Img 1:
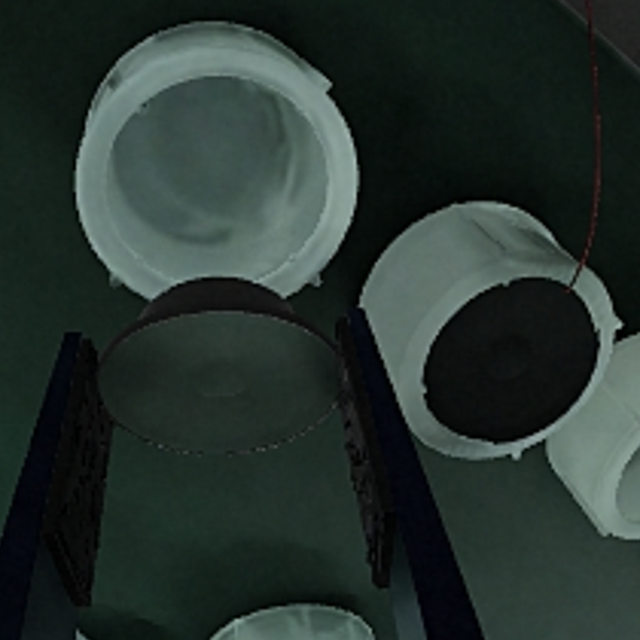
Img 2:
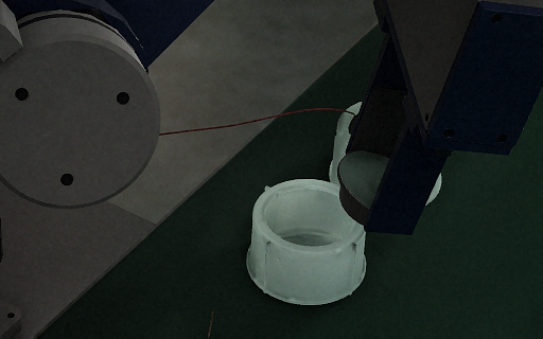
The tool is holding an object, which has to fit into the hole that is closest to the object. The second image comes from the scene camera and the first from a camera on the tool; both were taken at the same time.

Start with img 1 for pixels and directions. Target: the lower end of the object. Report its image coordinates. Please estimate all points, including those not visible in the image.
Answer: (217, 323)
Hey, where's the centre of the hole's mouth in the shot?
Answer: (218, 188)
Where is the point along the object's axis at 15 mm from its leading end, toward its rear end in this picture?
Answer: (219, 375)
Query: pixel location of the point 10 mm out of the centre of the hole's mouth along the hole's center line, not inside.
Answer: (220, 202)
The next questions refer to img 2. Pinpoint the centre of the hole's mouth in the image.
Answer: (310, 214)
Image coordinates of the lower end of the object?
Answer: (366, 209)
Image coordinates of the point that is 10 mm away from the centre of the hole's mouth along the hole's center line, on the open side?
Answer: (311, 201)
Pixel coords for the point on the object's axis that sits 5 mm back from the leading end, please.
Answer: (370, 202)
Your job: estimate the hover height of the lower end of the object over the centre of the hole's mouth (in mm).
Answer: 5.2 mm
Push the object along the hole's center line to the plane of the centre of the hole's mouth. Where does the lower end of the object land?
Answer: (365, 216)
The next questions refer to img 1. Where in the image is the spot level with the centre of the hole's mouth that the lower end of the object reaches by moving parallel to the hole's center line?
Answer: (216, 312)
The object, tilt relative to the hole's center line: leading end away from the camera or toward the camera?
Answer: toward
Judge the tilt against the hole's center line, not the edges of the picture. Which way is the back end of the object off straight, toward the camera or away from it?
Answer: Away from the camera, by 20.9°.
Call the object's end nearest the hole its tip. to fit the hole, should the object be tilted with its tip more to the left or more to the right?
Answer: left
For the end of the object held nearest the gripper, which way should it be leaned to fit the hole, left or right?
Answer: right
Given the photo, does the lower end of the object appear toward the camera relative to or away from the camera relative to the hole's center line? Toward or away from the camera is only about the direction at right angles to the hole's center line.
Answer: away
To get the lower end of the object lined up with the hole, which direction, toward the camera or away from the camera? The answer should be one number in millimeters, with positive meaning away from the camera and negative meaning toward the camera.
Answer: -30.0
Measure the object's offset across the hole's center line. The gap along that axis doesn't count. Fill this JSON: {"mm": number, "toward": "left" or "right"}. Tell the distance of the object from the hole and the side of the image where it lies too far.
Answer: {"mm": 4.4, "toward": "left"}
